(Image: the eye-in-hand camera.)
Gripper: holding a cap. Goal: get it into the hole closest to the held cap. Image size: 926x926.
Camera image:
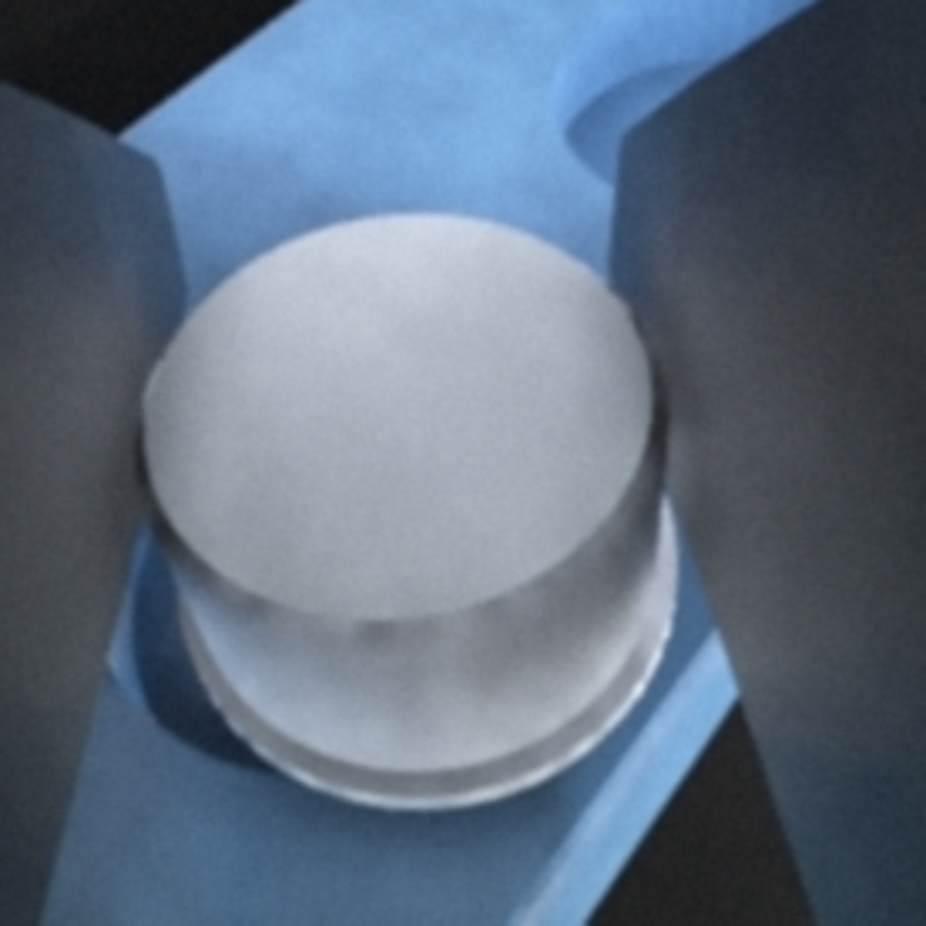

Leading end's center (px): [423, 551]
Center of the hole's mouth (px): [324, 521]
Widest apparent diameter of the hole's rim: 490 px
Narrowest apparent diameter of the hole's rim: 433 px
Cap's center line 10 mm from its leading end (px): [407, 463]
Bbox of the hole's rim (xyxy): [88, 330, 567, 774]
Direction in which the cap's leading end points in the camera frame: [0.13, 0.71, 0.69]
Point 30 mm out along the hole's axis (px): [227, 241]
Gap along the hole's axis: 4 mm
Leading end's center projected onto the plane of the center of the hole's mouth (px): [428, 576]
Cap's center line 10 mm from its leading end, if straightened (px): [406, 473]
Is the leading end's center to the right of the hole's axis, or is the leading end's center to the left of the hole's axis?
Right
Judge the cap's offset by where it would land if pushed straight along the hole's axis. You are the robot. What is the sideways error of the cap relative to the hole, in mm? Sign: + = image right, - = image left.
+6 mm
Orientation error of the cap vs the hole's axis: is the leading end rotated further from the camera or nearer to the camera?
Nearer
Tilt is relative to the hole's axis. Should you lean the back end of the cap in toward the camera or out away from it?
toward
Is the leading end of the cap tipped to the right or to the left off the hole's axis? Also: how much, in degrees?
1° left
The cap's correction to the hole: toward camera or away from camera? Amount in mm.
Away from camera, 6 mm.
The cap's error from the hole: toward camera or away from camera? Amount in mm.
Toward camera, 6 mm.
